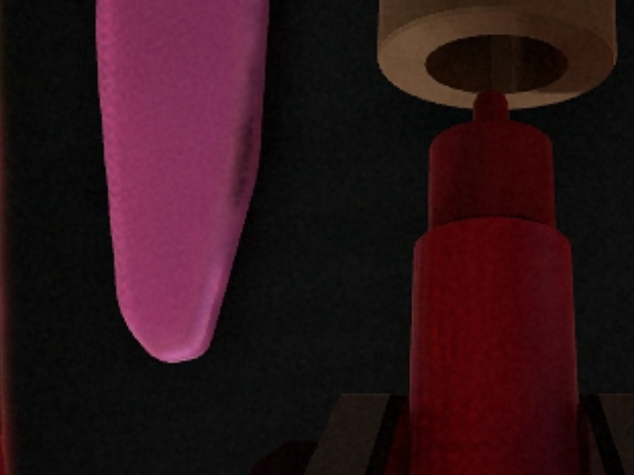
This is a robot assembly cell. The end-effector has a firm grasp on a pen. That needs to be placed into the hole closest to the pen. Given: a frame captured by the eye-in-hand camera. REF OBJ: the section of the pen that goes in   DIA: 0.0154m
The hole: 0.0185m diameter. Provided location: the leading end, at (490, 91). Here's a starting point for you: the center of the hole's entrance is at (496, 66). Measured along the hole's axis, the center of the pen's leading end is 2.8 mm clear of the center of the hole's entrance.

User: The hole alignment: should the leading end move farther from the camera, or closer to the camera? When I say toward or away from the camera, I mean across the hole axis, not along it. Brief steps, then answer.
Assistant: Leading end at (490, 91), hole at (496, 66)
Gap along the axis ≈ 2.8 mm
Pushed straight in, it lands at (490, 71)
Its miss has a component of 4.5 px farther from the camera
Scale that way ≈ 3.21 px/mm
Offset = 4.5 / 3.21 = 1.4 mm
Answer: Closer

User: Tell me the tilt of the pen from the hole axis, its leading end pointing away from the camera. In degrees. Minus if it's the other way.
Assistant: +11

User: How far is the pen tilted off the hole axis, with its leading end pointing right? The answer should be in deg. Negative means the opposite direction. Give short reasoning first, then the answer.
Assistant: Leading end at (490, 91)
30 mm back along its center line: (492, 311)
If it were straight, that would be at (489, 324)
The difference has a component of 3.2 px right
At about 8.51 px/mm, that's 3.2 / 8.51 = 0.4 mm
Its back end leans asin(0.4 / 30) = 1° that way, so its leading end points left
Answer: -1
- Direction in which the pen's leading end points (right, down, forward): [0.01, -0.91, 0.42]
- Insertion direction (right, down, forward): [0.01, -0.97, 0.23]
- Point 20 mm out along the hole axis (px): (496, 218)
